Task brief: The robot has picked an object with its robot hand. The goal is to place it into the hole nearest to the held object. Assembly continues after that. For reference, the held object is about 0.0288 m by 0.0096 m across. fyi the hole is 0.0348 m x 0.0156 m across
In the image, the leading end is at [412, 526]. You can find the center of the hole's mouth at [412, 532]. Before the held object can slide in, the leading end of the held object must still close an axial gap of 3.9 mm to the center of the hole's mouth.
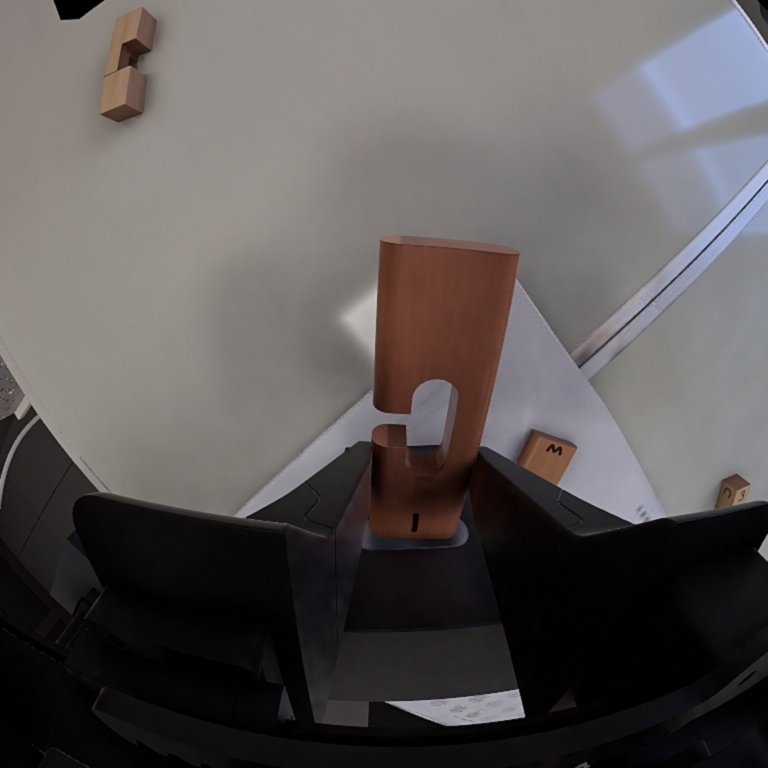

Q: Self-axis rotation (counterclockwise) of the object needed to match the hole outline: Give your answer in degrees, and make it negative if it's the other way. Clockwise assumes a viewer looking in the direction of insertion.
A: 1
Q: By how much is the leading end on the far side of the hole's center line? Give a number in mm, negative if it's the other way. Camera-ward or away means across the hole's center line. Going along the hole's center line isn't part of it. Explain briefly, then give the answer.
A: Leading end at [412, 526], hole at [412, 532]
Gap along the axis ≈ 3.9 mm
Pushed straight in, it lands at [412, 535]
Its miss has a component of 2.9 px to the near side
Scale that way ≈ 1.85 px/mm
Offset = 2.9 / 1.85 = 1.6 mm
So: -1.6
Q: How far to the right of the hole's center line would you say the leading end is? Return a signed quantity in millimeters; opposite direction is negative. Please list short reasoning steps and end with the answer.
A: Leading end at [412, 526], hole at [412, 532]
Gap along the axis ≈ 3.9 mm
Pushed straight in, it lands at [412, 535]
Its miss has a component of 0.2 px left
Scale that way ≈ 2.97 px/mm
Offset = 0.2 / 2.97 = 0.1 mm
So: -0.1
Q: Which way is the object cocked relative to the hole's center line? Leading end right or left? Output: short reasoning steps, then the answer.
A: Leading end at [412, 526]
50 mm back along its center line: [431, 403]
If it were straight, that would be at [412, 381]
The difference has a component of 18.1 px right
At about 3.84 px/mm, that's 18.1 / 3.84 = 4.7 mm
Its rear end leans asin(4.7 / 50) = 5° that way, so its leading end points left
So: left
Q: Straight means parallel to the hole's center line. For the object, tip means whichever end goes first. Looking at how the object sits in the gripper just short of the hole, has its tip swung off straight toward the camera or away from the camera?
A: Its tip has swung 15° away from the camera.
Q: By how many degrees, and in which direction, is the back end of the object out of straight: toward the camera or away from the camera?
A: 15°, toward the camera
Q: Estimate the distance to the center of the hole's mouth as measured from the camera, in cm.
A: 13.3 cm
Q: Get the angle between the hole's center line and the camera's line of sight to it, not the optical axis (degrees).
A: 51
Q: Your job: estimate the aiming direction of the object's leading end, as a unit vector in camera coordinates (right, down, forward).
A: [-0.05, 0.85, 0.53]
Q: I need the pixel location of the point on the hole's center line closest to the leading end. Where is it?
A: [412, 524]
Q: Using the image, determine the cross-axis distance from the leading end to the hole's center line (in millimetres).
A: 1.6
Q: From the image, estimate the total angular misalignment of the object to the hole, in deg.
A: 16
